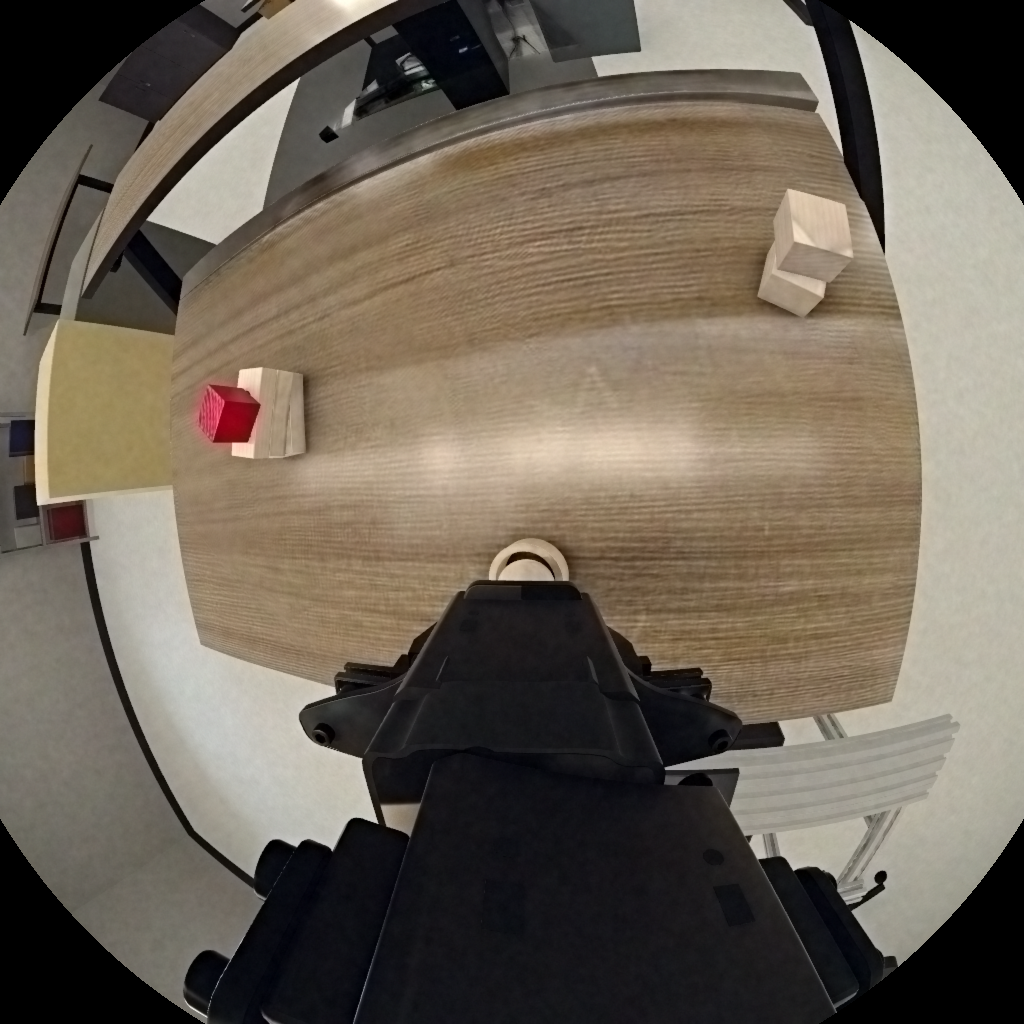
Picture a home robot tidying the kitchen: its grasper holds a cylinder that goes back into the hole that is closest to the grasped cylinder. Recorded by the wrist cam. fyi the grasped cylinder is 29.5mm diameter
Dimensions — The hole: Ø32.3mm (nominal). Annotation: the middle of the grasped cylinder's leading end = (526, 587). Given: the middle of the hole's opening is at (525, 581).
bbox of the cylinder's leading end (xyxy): [497, 559, 555, 614]
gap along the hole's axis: 7.2 mm
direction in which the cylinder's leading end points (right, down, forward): [0.04, -0.10, 0.99]
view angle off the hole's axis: 23 degrees
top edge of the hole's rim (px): (525, 551)
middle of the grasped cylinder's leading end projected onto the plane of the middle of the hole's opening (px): (530, 583)
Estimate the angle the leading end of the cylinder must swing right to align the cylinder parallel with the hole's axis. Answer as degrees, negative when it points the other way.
16
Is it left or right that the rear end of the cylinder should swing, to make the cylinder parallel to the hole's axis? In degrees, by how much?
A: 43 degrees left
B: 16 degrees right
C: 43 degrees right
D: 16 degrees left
D
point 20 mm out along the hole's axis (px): (513, 592)
